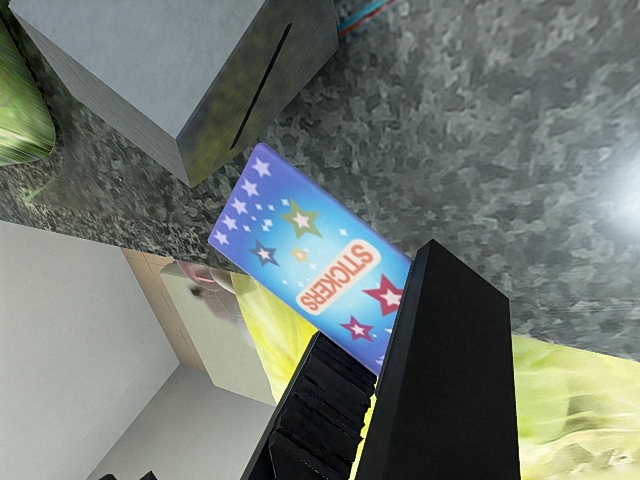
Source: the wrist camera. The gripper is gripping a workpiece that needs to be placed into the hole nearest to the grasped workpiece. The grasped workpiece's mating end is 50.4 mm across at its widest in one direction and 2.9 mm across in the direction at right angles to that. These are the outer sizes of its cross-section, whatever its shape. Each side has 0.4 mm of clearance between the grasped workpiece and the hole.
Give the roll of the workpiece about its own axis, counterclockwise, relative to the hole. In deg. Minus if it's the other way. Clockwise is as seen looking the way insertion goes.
-2
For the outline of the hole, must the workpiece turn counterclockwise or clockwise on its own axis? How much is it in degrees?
2° counterclockwise
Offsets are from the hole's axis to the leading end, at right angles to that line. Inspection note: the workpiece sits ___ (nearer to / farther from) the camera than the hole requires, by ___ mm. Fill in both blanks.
Nearer to, 6.4 mm
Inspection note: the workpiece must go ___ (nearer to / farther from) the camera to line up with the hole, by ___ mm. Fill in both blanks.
Farther from, 6.4 mm
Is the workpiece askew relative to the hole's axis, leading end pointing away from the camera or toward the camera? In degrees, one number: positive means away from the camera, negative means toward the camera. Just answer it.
0
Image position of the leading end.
(229, 196)
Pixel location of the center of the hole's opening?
(257, 95)
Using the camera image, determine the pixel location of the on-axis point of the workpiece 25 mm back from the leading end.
(289, 244)
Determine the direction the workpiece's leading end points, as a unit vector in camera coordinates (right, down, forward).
[-0.78, -0.62, -0.06]
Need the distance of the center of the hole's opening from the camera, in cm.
13.6 cm
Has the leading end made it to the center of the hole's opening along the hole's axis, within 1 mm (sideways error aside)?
no
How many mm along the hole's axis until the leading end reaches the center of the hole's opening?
14.3 mm
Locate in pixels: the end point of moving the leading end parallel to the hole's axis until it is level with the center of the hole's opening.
(193, 168)
